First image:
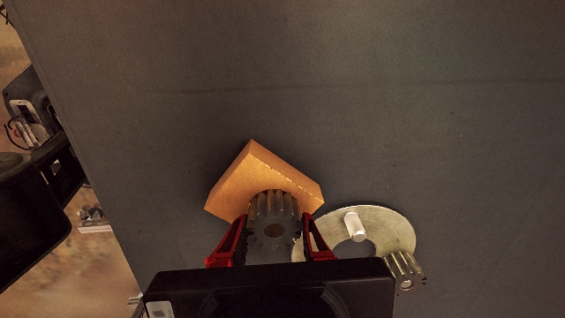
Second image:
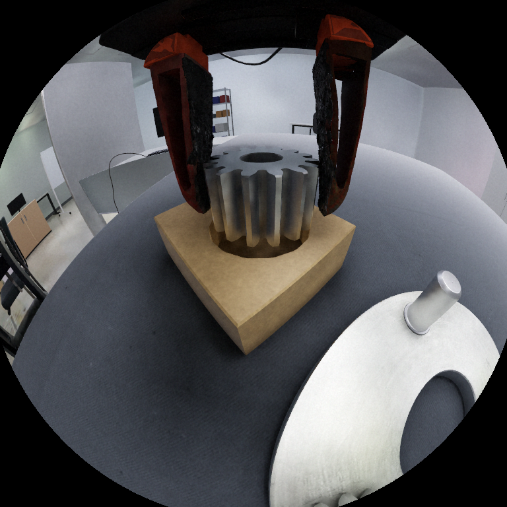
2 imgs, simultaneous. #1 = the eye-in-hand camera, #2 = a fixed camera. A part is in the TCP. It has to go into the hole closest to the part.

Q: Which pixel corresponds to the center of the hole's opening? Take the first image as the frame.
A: (273, 209)
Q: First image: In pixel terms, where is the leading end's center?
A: (274, 208)
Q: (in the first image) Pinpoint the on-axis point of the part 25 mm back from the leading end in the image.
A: (274, 231)
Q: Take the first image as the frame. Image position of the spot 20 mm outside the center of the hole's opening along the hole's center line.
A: (273, 226)
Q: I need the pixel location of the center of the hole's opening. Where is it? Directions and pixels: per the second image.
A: (259, 222)
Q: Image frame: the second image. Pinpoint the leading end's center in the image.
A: (262, 214)
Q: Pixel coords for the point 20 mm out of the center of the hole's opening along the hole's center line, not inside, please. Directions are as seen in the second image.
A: (257, 177)
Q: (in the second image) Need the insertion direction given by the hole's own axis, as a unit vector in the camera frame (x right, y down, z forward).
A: [0.05, 0.73, 0.68]
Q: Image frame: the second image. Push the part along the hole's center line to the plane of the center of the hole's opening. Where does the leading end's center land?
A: (262, 219)
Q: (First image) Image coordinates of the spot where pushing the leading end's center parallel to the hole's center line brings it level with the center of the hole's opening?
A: (274, 206)
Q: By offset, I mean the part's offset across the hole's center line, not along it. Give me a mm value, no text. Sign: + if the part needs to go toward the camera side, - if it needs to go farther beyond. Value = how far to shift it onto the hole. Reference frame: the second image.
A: 2.9
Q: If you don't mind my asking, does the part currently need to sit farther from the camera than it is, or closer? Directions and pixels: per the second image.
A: closer
